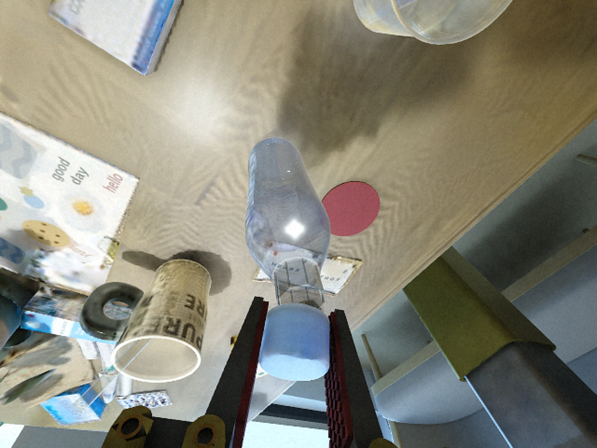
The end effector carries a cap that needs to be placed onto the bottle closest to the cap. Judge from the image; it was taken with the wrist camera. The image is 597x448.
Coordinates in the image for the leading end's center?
(297, 320)

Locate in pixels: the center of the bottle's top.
(301, 300)

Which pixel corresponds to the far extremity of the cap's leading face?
(300, 336)

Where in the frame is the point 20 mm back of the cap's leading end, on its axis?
(293, 362)

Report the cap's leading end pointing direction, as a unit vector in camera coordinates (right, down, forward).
[0.07, -0.64, 0.77]

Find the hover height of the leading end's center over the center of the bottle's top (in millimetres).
9.0 mm

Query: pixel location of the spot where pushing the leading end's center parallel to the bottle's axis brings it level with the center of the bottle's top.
(295, 305)

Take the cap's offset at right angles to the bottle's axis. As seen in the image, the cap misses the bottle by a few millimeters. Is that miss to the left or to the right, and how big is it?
To the left, 3.5 mm

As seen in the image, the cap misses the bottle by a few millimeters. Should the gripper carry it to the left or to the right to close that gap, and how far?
To the right, 3.5 mm

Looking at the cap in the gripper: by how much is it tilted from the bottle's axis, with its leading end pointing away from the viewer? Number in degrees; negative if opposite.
-5

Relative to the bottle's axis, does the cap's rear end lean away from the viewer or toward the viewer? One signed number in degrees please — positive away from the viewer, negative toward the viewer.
5

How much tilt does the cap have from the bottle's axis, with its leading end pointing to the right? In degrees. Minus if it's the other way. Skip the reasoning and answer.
13

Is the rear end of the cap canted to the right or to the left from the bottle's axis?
left

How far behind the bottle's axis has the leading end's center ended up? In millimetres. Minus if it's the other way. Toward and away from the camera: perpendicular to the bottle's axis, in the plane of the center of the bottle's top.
3.3

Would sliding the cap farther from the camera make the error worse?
Yes
